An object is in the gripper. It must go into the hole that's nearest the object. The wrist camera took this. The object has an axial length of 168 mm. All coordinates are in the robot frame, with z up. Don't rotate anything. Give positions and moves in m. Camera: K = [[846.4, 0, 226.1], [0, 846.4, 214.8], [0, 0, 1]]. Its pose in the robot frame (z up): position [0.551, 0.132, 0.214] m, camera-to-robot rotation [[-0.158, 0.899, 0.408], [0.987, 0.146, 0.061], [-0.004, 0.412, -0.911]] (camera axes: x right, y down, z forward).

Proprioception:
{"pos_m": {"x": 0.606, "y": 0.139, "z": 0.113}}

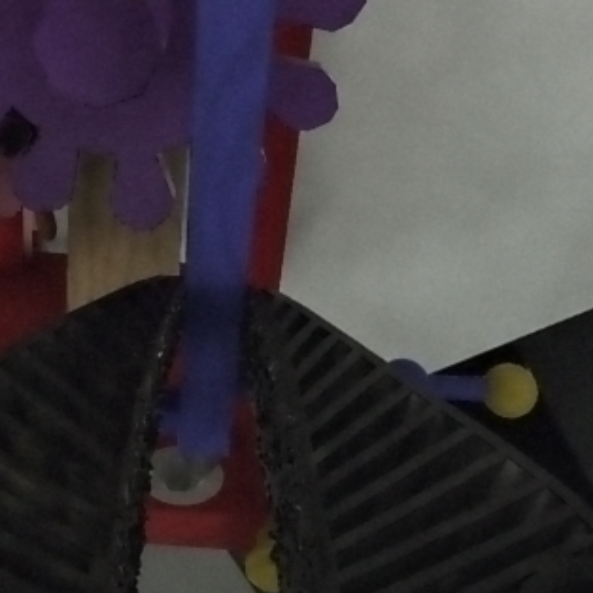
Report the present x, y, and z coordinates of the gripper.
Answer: {"x": 0.606, "y": 0.139, "z": 0.113}

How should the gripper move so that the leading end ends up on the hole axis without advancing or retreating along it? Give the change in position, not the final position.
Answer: {"x": 0.000, "y": -0.003, "z": -0.008}
